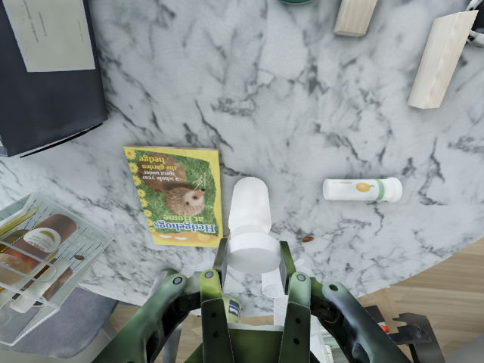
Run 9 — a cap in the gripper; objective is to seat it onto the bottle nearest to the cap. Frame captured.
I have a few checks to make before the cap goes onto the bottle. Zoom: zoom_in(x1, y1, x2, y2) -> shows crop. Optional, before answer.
zoom_in(200, 150, 330, 280)
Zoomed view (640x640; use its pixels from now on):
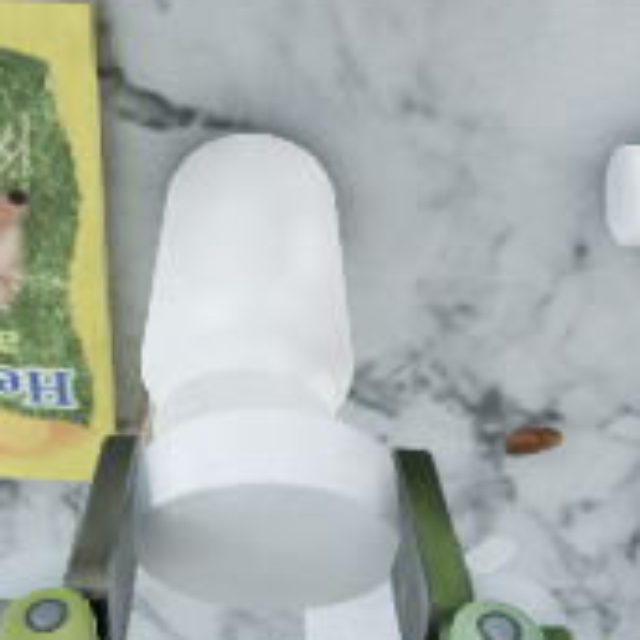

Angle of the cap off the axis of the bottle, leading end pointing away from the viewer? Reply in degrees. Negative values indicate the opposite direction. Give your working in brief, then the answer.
If it were straight, the cap would be seen about 51° from end-on
It's seen about 61° from end-on
Its tail end leans 61 - 51 = 10° away from the viewer, so its leading end points toward the viewer
=> -10

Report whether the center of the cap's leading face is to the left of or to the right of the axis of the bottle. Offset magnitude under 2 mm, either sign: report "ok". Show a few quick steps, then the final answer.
Leading end at (266, 483), bottle at (244, 434)
Gap along the axis ≈ 33.7 mm
Pushed straight on, it lands at (266, 351)
Its miss has a component of 20.9 px to the right
Scale that way ≈ 4.61 px/mm
Offset = 20.9 / 4.61 = 4.5 mm
=> Right

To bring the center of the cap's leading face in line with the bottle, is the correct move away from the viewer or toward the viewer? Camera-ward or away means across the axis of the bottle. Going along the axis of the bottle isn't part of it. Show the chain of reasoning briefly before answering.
Leading end at (266, 483), bottle at (244, 434)
Gap along the axis ≈ 33.7 mm
Pushed straight on, it lands at (266, 351)
Its miss has a component of 83.4 px toward the viewer
Scale that way ≈ 3.32 px/mm
Offset = 83.4 / 3.32 = 25.1 mm
=> Away

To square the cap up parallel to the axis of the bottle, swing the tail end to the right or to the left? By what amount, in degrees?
0°

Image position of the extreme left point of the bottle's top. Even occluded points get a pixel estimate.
(153, 431)

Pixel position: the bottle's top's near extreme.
(245, 366)

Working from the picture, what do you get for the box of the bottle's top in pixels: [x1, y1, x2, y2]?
[153, 367, 336, 495]

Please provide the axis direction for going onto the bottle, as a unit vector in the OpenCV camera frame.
[0.05, -0.52, 0.85]

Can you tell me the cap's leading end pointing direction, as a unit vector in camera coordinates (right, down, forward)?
[0.05, -0.66, 0.75]
